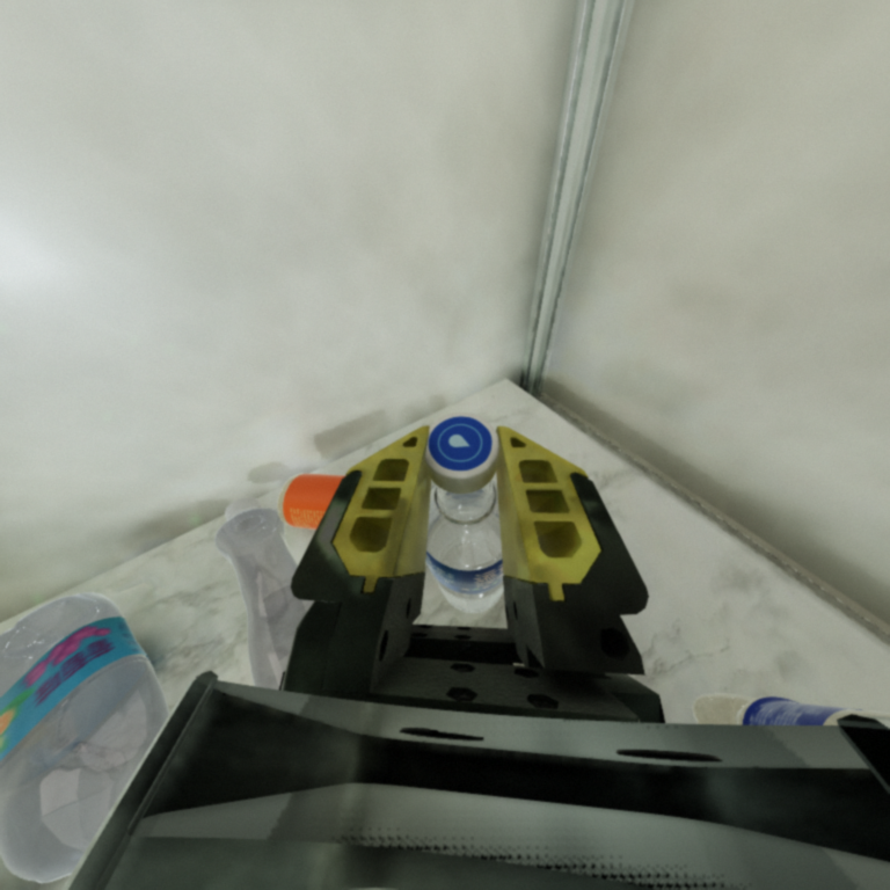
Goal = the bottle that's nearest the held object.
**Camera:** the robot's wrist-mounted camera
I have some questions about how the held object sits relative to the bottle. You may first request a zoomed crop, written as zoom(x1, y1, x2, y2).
zoom(410, 410, 530, 530)
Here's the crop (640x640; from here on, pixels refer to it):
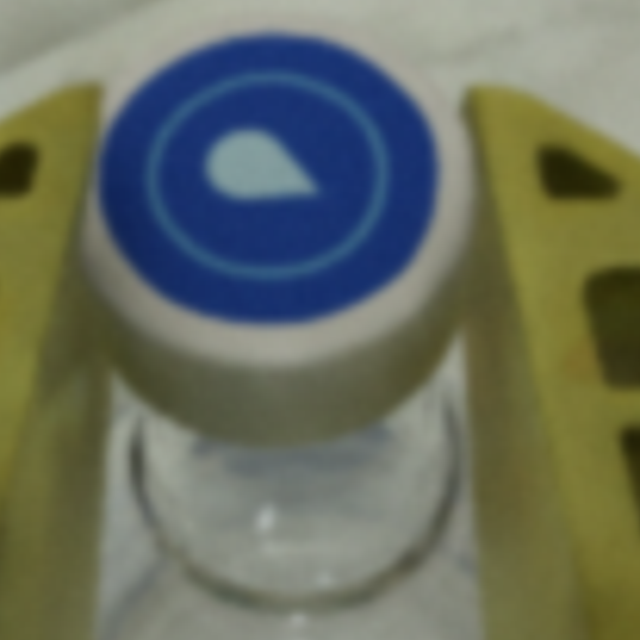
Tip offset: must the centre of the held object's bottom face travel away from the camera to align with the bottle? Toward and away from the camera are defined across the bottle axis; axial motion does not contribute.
no
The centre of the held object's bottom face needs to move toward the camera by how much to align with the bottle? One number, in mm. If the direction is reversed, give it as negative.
2.7
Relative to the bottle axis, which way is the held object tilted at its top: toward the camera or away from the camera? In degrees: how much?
toward, 10 deg
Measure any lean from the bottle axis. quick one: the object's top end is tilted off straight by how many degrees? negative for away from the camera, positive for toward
+10°
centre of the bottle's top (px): (287, 363)
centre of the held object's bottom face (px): (274, 268)
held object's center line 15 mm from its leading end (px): (266, 172)
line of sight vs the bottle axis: 33 deg
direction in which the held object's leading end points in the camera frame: [0.09, 0.51, 0.86]
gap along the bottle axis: 10.1 mm
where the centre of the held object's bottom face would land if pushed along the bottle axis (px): (280, 338)
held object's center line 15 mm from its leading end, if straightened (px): (263, 145)
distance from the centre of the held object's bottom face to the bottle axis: 2.7 mm
